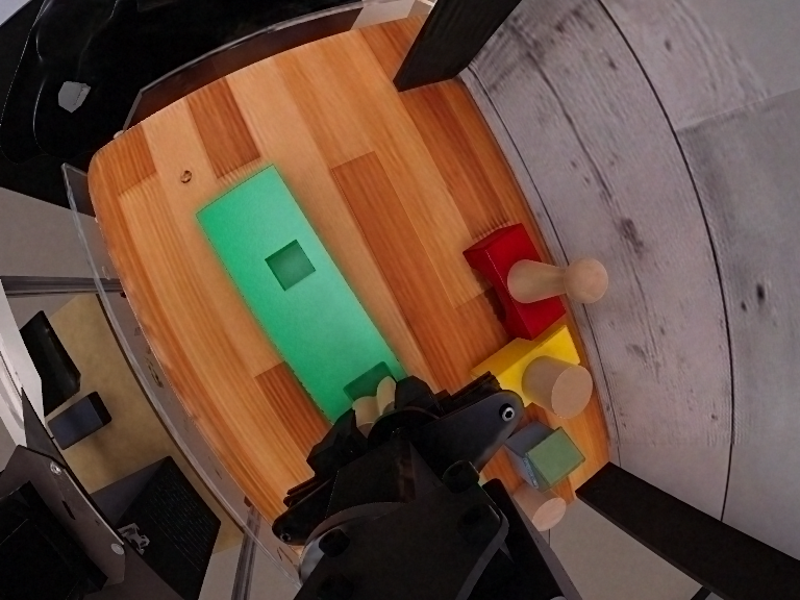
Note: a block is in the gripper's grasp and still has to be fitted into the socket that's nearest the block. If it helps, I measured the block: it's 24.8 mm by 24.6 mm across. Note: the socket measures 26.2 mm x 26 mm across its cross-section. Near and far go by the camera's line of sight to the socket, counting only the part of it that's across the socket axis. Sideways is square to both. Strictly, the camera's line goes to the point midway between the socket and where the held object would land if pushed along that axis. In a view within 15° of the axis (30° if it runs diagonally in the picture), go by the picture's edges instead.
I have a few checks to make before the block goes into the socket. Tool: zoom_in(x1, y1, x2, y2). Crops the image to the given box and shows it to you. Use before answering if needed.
zoom_in(320, 320, 460, 460)
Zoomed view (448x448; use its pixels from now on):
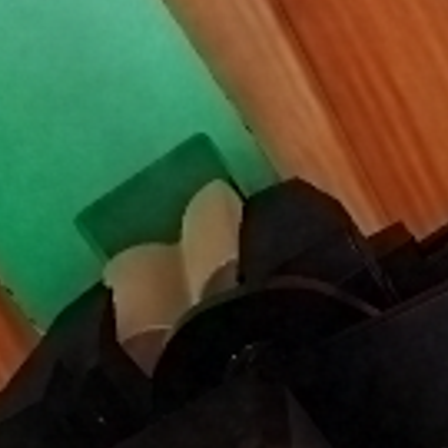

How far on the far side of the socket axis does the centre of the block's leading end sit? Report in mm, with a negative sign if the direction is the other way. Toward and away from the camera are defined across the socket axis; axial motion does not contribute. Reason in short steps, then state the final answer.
Leading end at [209, 272], socket at [181, 237]
Gap along the axis ≈ 4.9 mm
Pushed straight in, it lands at [203, 262]
Its miss has a component of 33.2 px away from the camera
Scale that way ≈ 5.75 px/mm
Offset = 33.2 / 5.75 = 5.8 mm
Answer: 5.8

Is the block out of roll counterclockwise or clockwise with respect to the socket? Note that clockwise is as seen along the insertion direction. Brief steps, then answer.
Across its leading end, its midline runs from [150, 316] to [269, 225]
Matched to the socket, that would run from [144, 309] to [275, 233]
So it's rolled about 8° counterclockwise
Answer: Counterclockwise

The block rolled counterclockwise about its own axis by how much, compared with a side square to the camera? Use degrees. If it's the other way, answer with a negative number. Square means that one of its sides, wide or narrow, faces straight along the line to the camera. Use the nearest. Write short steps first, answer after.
Across its leading end, its midline runs from [150, 316] to [269, 225]
Square to the camera, that would run from [133, 286] to [284, 256]
So it's rolled about 30° counterclockwise
Answer: 30
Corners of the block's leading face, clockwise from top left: [99, 266], [219, 173], [316, 275], [200, 362]
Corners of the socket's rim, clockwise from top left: [68, 219], [203, 127], [289, 252], [159, 341]
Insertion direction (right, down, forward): [-0.23, -0.04, 0.97]
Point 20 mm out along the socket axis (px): [204, 276]
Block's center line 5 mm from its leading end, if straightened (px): [215, 282]
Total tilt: 12 deg
